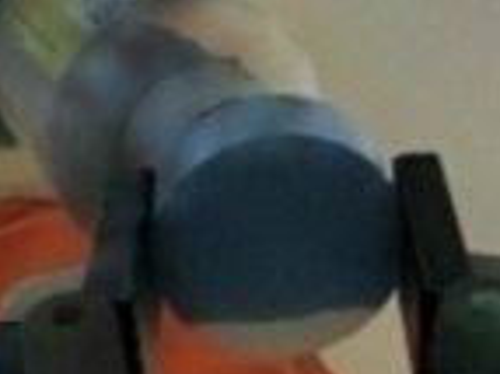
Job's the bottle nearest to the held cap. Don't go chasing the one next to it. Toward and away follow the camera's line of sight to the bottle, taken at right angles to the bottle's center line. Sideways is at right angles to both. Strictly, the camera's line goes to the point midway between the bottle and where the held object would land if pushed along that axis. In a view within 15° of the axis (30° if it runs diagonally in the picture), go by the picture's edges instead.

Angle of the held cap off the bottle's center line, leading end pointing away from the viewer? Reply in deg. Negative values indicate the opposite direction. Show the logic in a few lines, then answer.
Leading end at [270, 206]
10 mm back along its center line: [276, 235]
If it were straight, that would be at [296, 229]
The difference has a component of 9.1 px toward the viewer
At about 5.25 px/mm, that's 9.1 / 5.25 = 1.7 mm
Its tail end leans asin(1.7 / 10) = 10° that way, so its leading end points away from the viewer
Answer: 10
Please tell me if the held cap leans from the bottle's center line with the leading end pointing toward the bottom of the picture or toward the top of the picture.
up
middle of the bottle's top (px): [244, 182]
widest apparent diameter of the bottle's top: 178 px
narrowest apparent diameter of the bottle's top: 151 px
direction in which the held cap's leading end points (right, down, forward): [-0.04, -0.47, 0.88]
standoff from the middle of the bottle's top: 11.2 mm
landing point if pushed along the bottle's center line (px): [243, 182]
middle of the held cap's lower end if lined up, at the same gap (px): [271, 205]
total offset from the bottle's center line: 0.2 mm
